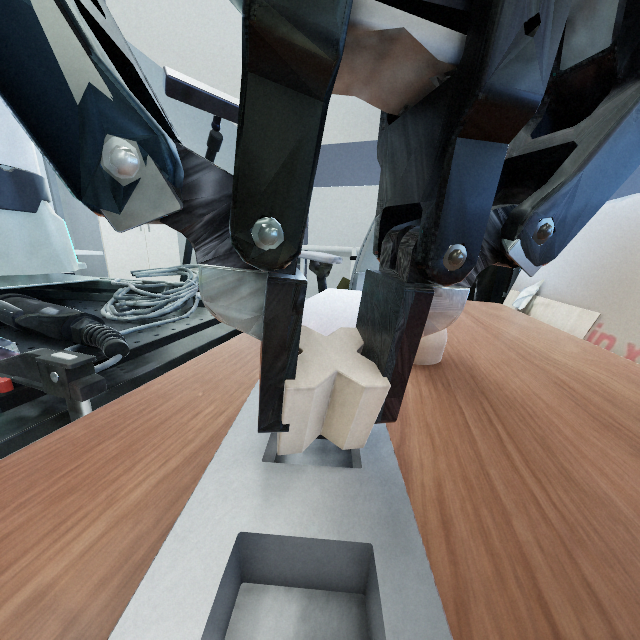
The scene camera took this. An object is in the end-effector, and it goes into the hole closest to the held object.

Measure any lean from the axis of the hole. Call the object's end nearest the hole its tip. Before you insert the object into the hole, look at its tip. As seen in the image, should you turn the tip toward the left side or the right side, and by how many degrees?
The right side, 6.8 degrees
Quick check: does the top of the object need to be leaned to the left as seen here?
Yes.
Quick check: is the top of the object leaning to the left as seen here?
No.
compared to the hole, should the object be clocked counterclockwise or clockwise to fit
clockwise
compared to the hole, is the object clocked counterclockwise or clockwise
counterclockwise
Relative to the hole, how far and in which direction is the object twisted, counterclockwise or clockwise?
It's twisted 13.9° counterclockwise.
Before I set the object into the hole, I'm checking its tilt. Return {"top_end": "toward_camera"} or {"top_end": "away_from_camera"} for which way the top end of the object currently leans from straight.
{"top_end": "toward_camera"}
